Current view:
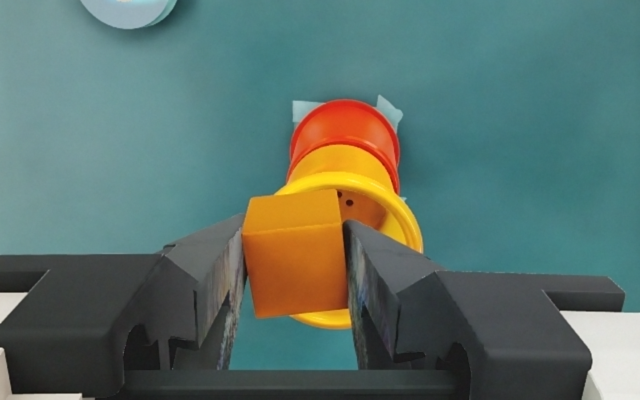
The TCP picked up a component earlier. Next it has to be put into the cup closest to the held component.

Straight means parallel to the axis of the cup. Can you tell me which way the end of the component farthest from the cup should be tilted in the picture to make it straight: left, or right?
Left
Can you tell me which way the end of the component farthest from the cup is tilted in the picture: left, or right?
Right
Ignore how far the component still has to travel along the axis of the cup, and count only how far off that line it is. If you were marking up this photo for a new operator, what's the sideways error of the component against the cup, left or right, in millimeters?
Left, 12.7 mm
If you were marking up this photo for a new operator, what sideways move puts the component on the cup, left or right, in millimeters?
Right, 12.7 mm
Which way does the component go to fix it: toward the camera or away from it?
Away from the camera, 18.0 mm.
